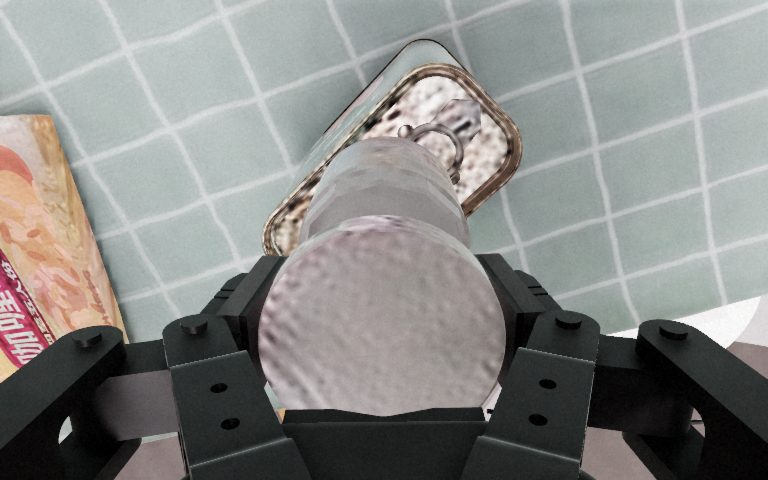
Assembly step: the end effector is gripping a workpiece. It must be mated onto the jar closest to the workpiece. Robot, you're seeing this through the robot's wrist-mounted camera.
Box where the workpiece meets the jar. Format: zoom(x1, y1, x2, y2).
zoom(170, 30, 620, 480)
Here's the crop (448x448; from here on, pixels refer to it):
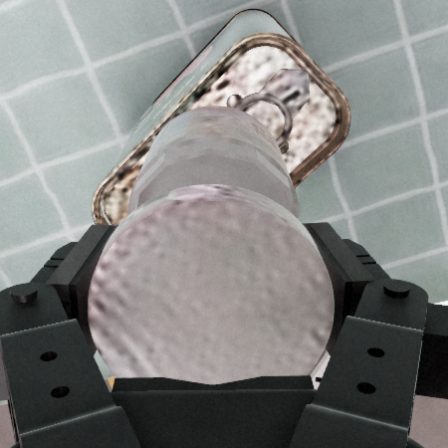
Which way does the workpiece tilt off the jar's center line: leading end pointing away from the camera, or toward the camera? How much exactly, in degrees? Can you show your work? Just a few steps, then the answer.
If it were straight, the workpiece would be seen about 34° from end-on
It's seen about 28° from end-on
Its tail end leans 34 - 28 = 6° toward the camera, so its leading end points away from the camera
So: Away, 6°
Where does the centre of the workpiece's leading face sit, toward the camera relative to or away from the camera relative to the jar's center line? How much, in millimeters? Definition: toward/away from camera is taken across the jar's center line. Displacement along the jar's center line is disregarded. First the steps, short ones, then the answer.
Leading end at (210, 293), jar at (212, 231)
Gap along the axis ≈ 27.5 mm
Pushed straight on, it lands at (212, 238)
Its miss has a component of 6.8 px away from the camera
Scale that way ≈ 3.16 px/mm
Offset = 6.8 / 3.16 = 2.2 mm
So: Away, 2.2 mm
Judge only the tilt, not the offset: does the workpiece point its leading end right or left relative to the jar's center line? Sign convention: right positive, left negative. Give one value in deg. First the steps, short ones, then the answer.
Leading end at (210, 293)
10 mm back along its center line: (211, 314)
If it were straight, that would be at (209, 318)
The difference has a component of 1.1 px right
At about 4.52 px/mm, that's 1.1 / 4.52 = 0.2 mm
Its tail end leans asin(0.2 / 10) = 1° that way, so its leading end points left
So: -1
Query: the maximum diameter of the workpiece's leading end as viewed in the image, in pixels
230 px
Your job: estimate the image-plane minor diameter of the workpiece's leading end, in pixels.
204 px
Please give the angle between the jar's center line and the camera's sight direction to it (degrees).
28°
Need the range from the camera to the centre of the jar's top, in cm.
16.1 cm
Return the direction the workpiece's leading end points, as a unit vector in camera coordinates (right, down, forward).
[-0.01, -0.34, 0.94]
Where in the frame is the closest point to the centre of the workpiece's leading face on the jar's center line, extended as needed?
(211, 285)
